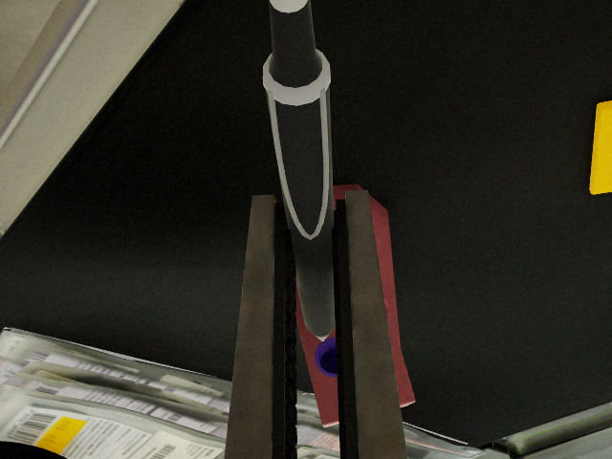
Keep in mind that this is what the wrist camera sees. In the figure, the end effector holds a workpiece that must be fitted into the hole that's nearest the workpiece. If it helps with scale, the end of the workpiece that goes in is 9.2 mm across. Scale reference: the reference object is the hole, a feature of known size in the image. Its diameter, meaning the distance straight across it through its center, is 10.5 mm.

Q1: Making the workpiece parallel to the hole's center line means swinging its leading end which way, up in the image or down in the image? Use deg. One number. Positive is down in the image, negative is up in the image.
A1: -9
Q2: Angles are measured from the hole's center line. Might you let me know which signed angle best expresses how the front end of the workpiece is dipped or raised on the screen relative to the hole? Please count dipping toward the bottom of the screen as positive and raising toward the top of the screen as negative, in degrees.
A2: +9°
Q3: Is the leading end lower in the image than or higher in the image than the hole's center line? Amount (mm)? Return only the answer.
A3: Higher, 4 mm
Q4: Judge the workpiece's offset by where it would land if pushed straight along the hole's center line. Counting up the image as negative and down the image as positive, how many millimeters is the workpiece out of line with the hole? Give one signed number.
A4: -4 mm
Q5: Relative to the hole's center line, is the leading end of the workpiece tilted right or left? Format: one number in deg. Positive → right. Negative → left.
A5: 0
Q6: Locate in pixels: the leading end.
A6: (322, 340)
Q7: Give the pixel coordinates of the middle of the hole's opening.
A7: (334, 356)
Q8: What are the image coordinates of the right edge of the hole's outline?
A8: (351, 356)
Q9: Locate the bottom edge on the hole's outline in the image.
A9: (334, 373)
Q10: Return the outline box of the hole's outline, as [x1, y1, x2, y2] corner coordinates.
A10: [318, 340, 350, 373]
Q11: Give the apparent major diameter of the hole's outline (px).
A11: 34 px
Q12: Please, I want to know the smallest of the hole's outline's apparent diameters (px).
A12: 32 px
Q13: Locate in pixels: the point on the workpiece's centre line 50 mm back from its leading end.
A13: (316, 280)
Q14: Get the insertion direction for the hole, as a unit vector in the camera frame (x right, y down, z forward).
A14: [0.05, 0.29, 0.96]
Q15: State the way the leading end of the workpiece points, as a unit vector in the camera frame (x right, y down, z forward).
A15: [0.05, 0.43, 0.90]
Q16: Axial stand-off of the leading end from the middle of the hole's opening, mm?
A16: Hard to tell from nearly end-on: roughly 1 to 24 mm. A look from the side would settle it.
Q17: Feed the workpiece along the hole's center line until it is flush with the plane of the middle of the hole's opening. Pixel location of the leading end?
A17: (323, 343)
